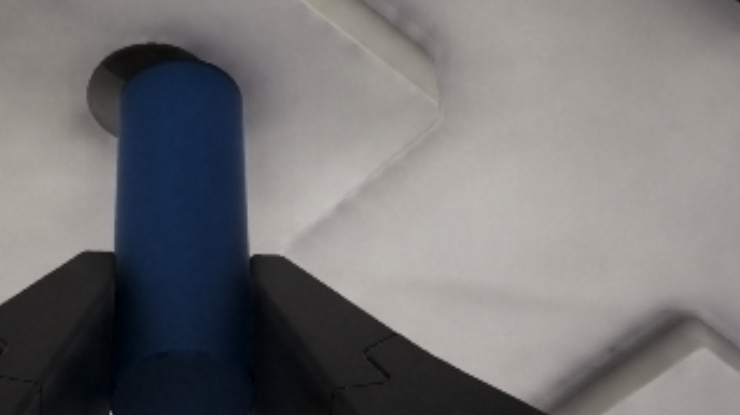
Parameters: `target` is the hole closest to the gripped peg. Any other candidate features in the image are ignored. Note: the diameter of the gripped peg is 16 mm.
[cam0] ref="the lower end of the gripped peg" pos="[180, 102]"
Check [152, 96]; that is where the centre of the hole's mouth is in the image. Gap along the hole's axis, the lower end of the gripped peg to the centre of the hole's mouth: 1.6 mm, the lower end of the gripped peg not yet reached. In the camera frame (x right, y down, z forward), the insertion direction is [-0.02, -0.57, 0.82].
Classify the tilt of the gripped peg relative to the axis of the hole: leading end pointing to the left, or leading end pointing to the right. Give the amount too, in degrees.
0°

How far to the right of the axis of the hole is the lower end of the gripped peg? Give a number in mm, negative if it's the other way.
4

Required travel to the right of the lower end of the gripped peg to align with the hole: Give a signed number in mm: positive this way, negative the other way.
-4

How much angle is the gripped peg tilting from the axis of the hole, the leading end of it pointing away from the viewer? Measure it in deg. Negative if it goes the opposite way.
-4

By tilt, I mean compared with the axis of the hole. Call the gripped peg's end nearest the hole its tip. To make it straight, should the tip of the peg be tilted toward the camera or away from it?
The tip should be tilted 4° away from the camera.
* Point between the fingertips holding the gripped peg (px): [188, 279]
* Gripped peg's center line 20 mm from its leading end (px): [181, 212]
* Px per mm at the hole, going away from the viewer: 6.1
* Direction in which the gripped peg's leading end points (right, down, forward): [-0.02, -0.63, 0.77]
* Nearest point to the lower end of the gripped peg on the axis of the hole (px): [152, 104]
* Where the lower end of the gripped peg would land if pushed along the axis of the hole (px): [180, 94]
